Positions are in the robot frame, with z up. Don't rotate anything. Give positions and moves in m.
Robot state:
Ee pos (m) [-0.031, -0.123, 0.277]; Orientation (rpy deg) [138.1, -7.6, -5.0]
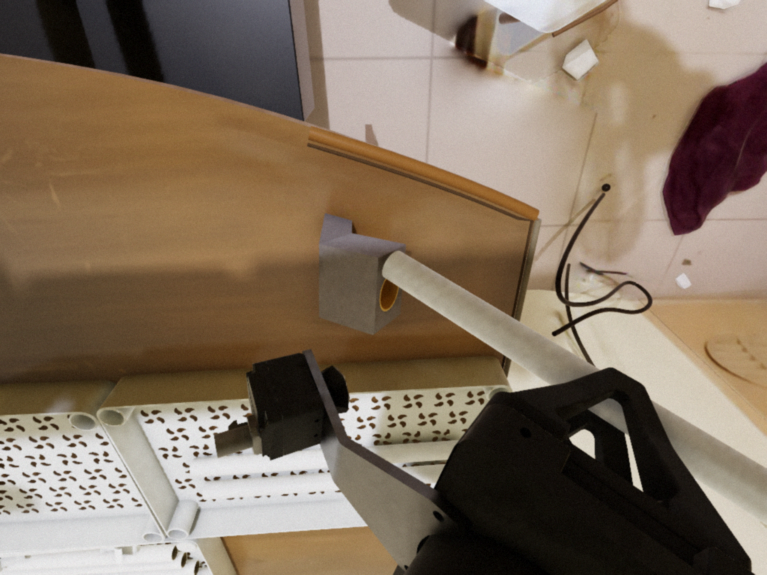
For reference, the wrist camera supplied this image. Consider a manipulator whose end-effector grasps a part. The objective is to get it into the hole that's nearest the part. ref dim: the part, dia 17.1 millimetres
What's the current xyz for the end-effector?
[-0.031, -0.123, 0.277]
